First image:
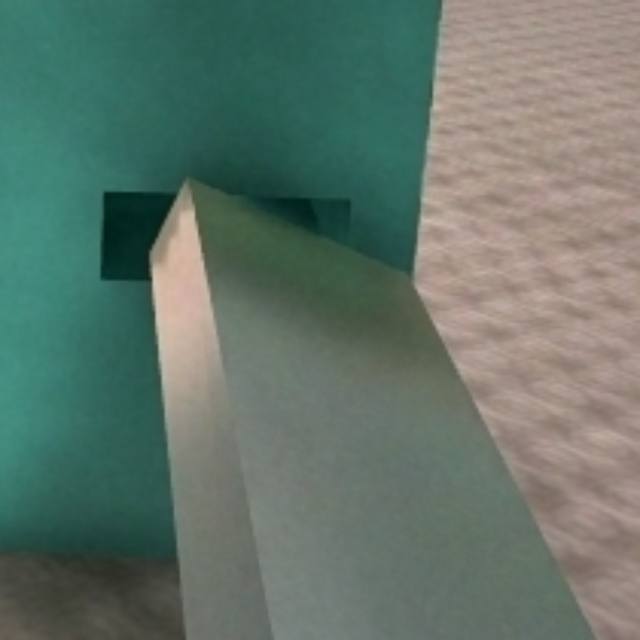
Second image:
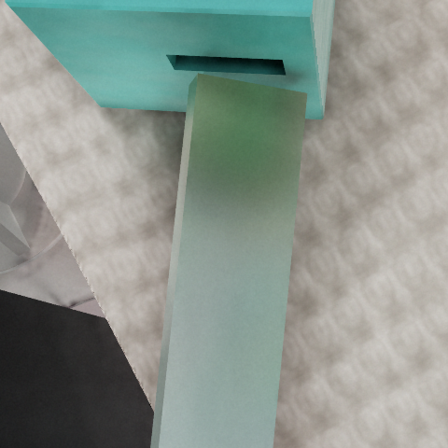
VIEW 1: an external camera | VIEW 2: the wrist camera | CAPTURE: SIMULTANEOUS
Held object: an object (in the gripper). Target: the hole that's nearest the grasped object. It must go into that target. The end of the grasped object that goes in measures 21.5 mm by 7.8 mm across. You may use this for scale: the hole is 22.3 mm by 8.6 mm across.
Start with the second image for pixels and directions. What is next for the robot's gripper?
Turn the object 23° counterclockwise, as seen from its back end. Move the object 4.5 mm left. Then guide it straight in.
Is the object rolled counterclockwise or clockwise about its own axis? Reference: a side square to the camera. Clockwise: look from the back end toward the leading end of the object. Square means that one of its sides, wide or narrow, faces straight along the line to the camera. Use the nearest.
Clockwise
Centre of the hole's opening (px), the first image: (224, 240)
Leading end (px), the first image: (278, 263)
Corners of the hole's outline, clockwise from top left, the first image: (103, 191), (352, 199), (344, 288), (100, 279)
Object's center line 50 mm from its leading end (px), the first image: (371, 561)
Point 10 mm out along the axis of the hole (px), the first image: (232, 278)
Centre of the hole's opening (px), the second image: (226, 65)
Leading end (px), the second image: (247, 88)
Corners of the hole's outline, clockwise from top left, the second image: (165, 54), (282, 59), (286, 75), (174, 70)
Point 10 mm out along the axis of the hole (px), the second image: (220, 115)
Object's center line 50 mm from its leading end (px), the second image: (221, 349)
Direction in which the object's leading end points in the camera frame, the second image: [0.11, -0.99, 0.10]
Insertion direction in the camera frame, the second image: [0.11, -0.99, 0.11]
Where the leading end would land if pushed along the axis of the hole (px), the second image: (250, 67)
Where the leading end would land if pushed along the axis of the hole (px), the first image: (273, 247)
